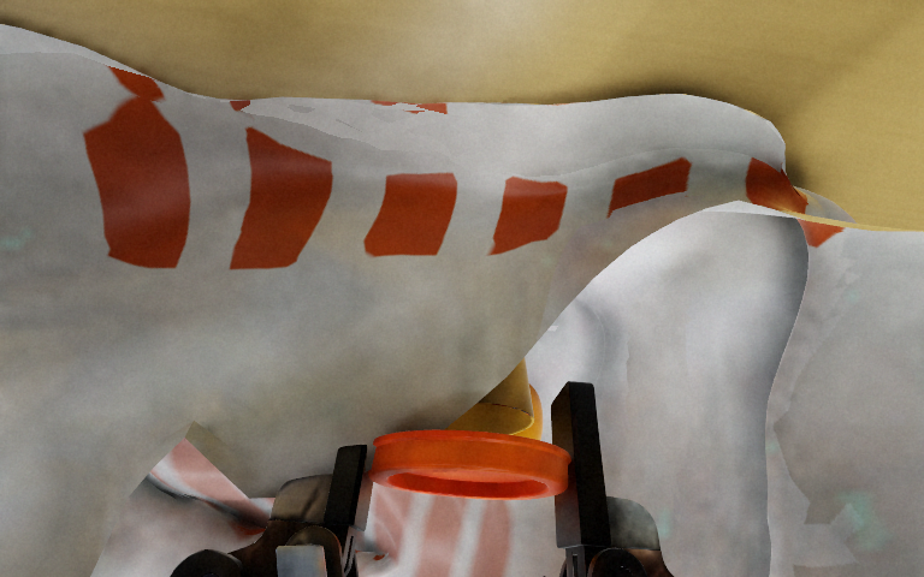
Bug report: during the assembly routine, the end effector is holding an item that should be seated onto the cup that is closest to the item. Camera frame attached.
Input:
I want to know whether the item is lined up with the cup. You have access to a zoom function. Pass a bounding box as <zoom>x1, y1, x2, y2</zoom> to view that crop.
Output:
<zoom>280, 217, 640, 577</zoom>
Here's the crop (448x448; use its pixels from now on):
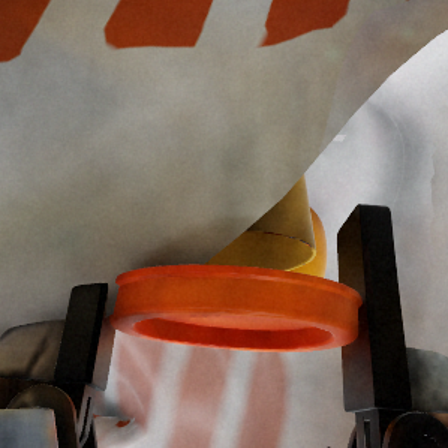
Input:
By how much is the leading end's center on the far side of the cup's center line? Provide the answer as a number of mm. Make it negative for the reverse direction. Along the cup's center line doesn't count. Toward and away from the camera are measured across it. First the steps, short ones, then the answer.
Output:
Leading end at [234, 294], cup at [224, 258]
Gap along the axis ≈ 12.3 mm
Pushed straight on, it lands at [232, 236]
Its miss has a component of 21.1 px to the near side
Scale that way ≈ 1.2 px/mm
Offset = 21.1 / 1.2 = 17.6 mm
Answer: -17.6
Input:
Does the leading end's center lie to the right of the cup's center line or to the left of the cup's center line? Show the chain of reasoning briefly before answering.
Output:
Leading end at [234, 294], cup at [224, 258]
Gap along the axis ≈ 12.3 mm
Pushed straight on, it lands at [232, 236]
Its miss has a component of 8.9 px right
Scale that way ≈ 4.23 px/mm
Offset = 8.9 / 4.23 = 2.1 mm
Answer: right
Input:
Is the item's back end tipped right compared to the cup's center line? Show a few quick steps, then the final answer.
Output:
Leading end at [234, 294]
10 mm back along its center line: [233, 346]
If it were straight, that would be at [236, 346]
The difference has a component of 3.2 px left
At about 4.98 px/mm, that's 3.2 / 4.98 = 0.6 mm
Its back end leans asin(0.6 / 10) = 3° that way, so its leading end points right
Answer: no
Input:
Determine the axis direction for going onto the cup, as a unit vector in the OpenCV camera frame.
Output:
[-0.03, -0.85, 0.53]
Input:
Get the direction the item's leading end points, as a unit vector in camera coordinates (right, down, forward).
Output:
[0.04, -0.85, 0.53]
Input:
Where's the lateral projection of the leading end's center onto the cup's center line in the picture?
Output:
[225, 310]
